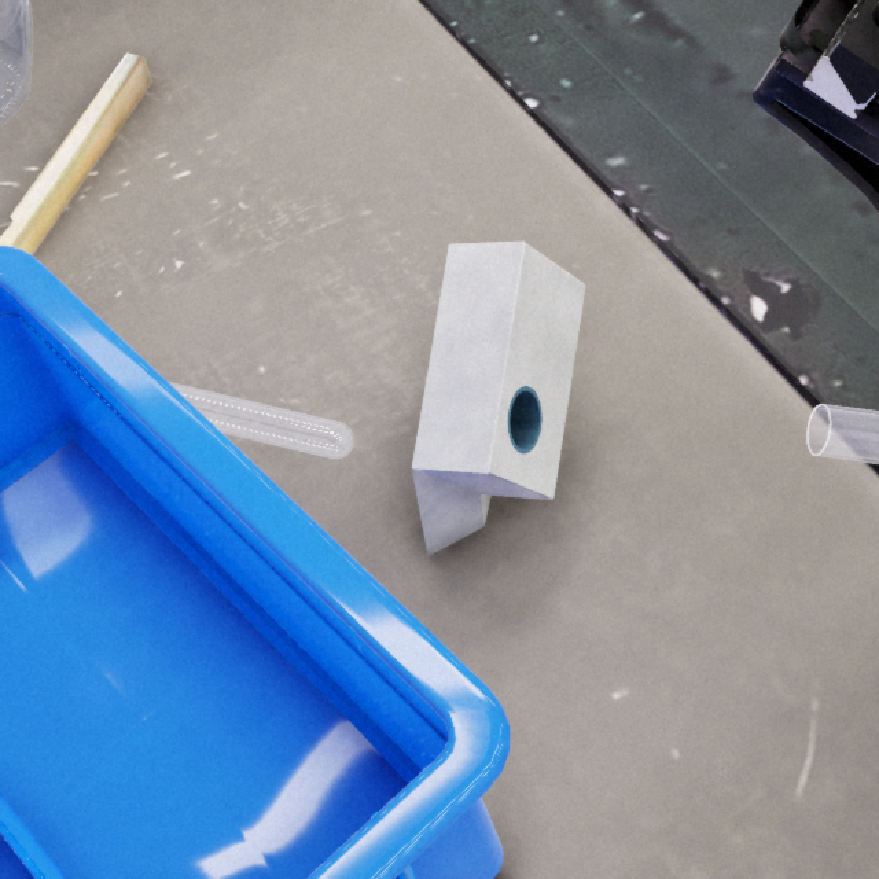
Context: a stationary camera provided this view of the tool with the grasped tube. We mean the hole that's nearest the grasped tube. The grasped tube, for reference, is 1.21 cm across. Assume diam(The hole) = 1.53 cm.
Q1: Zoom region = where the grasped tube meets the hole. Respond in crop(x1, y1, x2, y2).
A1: crop(359, 140, 879, 660)
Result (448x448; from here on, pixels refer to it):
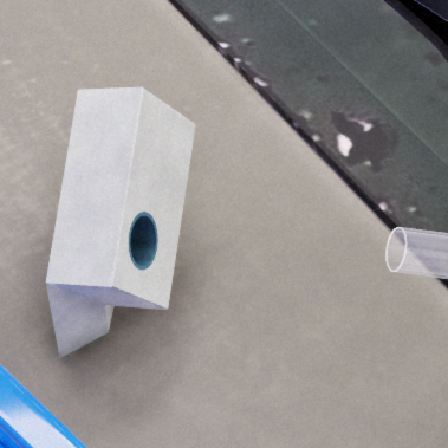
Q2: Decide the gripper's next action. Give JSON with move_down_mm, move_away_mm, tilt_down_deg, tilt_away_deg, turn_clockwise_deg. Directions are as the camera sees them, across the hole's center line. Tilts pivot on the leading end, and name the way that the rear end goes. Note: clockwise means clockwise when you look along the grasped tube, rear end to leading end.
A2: {"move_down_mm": 0.6, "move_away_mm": 0.4, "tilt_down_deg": -5, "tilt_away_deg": 6, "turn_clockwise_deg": 0}
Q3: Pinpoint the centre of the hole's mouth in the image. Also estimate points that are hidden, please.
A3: [143, 240]
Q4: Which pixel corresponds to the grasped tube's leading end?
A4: [395, 249]
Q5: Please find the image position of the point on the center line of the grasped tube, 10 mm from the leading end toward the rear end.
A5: [431, 253]
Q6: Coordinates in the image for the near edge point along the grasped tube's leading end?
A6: [385, 248]
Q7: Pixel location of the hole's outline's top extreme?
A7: [144, 215]
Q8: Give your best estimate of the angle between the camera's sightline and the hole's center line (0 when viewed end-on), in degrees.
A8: 60
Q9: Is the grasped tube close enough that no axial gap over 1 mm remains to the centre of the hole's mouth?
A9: No
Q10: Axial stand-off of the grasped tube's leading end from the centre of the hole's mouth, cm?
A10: 7.82 cm
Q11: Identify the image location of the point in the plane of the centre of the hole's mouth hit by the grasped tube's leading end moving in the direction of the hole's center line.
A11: [142, 238]
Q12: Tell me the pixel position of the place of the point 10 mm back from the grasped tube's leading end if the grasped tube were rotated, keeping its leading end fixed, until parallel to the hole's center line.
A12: [433, 250]
